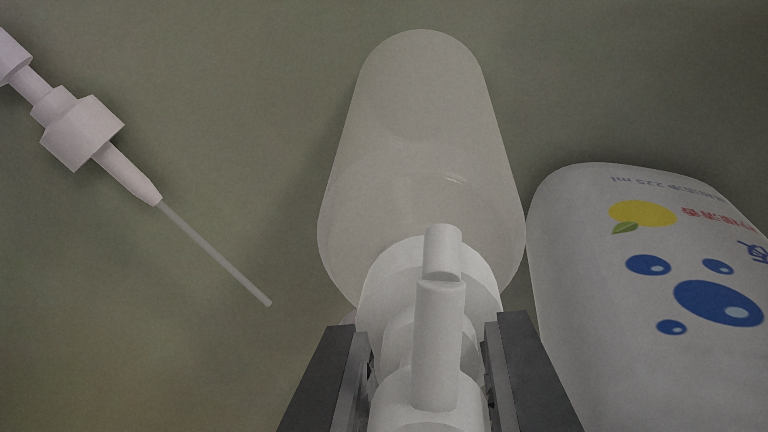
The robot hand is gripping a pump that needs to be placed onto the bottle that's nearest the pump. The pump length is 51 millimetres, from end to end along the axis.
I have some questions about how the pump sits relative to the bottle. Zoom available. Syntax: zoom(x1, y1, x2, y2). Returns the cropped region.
zoom(240, 112, 560, 432)
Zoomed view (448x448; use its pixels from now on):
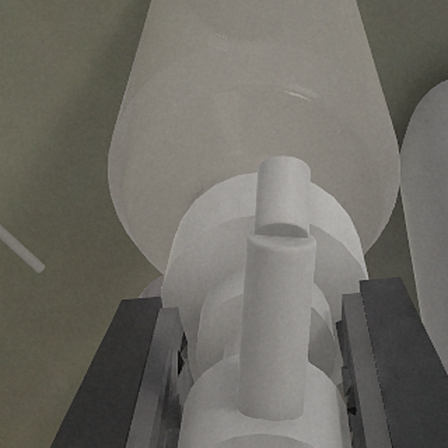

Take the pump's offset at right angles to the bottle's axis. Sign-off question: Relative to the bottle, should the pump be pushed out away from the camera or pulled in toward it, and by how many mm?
Out away from the camera, 1.7 mm

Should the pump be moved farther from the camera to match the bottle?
Yes

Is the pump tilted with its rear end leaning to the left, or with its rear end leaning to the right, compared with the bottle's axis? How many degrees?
Left, 0.5°

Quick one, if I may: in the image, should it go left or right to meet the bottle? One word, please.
left

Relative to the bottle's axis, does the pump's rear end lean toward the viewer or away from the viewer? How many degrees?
Toward, 12.7°

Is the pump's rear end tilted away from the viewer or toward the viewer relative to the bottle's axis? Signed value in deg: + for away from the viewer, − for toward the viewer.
-12.7

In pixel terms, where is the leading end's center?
(266, 260)

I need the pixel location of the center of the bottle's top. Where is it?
(253, 222)

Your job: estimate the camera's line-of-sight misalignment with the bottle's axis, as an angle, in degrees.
32.4°

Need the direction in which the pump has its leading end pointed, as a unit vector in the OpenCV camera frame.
[0.06, -0.26, 0.96]

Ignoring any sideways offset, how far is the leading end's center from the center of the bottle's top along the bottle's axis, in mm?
12.1 mm

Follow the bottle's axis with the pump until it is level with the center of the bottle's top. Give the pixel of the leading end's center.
(265, 211)
